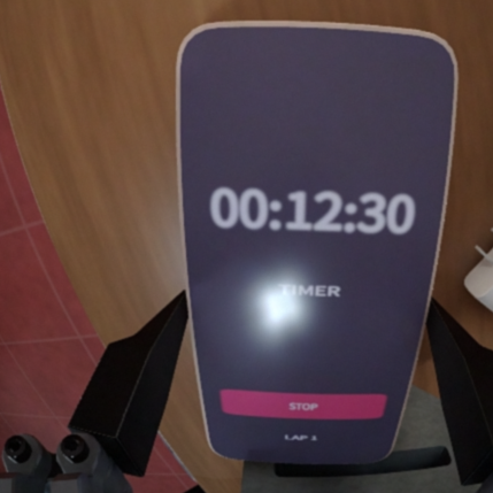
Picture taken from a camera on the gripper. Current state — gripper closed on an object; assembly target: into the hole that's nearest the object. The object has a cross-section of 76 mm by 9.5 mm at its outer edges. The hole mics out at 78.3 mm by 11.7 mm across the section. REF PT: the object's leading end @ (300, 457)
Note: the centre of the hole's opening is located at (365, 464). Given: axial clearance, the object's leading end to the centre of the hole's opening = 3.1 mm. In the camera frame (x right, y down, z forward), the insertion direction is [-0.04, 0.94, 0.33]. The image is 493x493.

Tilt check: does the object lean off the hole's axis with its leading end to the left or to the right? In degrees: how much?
Right, 1°
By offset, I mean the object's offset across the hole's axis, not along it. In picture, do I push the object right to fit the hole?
Yes
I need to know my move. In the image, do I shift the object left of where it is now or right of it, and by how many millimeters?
Right of it, 28 mm
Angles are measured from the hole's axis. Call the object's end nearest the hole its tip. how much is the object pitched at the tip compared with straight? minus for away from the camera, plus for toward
+3°
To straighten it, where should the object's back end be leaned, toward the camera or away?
It should be leaned toward the camera.
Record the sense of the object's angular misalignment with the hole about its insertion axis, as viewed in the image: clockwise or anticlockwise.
clockwise
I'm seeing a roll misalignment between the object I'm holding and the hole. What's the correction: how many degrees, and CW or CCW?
3° CCW
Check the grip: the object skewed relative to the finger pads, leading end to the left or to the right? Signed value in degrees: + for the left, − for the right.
0
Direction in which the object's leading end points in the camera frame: [-0.03, 0.96, 0.28]
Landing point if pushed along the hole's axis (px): (299, 461)
